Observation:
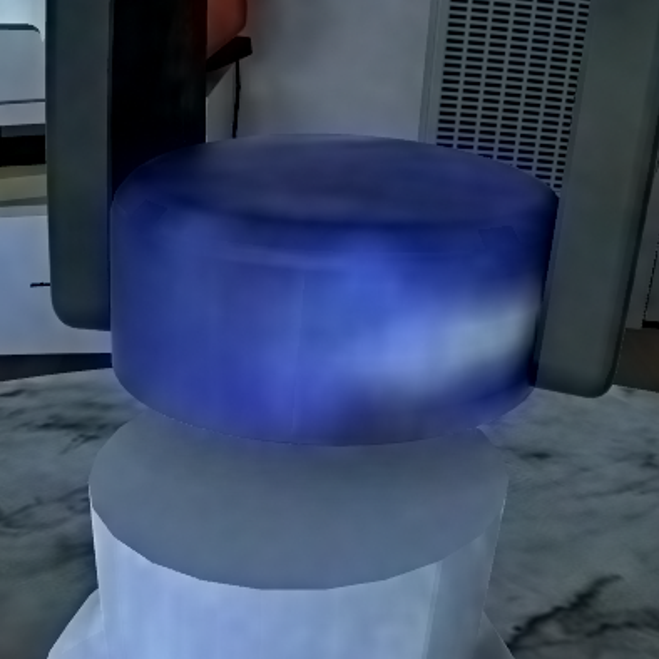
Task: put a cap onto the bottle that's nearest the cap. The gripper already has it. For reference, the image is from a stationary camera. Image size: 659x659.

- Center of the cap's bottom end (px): [327, 349]
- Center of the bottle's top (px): [296, 460]
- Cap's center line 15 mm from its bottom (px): [337, 188]
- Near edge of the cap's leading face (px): [326, 450]
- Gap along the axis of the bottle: 6.7 mm
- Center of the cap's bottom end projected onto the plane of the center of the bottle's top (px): [324, 414]
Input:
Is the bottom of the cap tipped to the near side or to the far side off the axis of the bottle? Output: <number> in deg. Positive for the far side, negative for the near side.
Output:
0
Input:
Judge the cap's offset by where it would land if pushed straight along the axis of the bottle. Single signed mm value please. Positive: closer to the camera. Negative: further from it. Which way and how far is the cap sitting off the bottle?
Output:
-9.0
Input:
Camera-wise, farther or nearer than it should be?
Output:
Farther
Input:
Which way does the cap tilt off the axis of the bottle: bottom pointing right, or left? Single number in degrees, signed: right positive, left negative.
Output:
0
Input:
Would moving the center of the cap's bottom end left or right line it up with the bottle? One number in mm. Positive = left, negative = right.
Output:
2.4
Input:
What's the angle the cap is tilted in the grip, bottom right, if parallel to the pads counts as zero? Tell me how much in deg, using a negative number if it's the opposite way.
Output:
0
